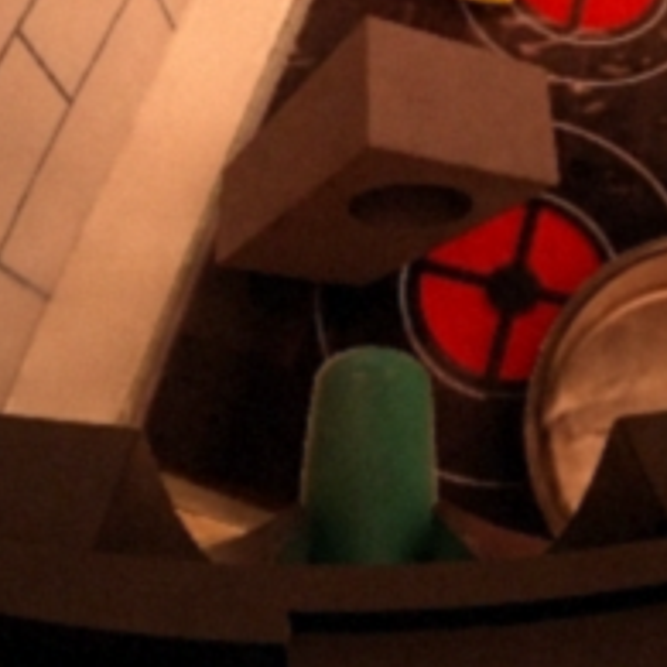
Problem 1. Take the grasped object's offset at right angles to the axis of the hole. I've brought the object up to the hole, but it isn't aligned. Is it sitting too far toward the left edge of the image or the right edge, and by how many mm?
The left edge, 8.1 mm

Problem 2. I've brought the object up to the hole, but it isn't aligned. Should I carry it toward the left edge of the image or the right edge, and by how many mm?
The right edge, 8.1 mm

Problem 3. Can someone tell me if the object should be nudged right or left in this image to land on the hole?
It should be nudged right.

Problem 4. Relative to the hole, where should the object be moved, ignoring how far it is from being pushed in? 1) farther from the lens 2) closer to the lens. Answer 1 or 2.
2

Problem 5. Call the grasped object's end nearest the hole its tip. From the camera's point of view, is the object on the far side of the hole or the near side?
The far side

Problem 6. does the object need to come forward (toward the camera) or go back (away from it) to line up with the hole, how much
forward, 5.2 mm
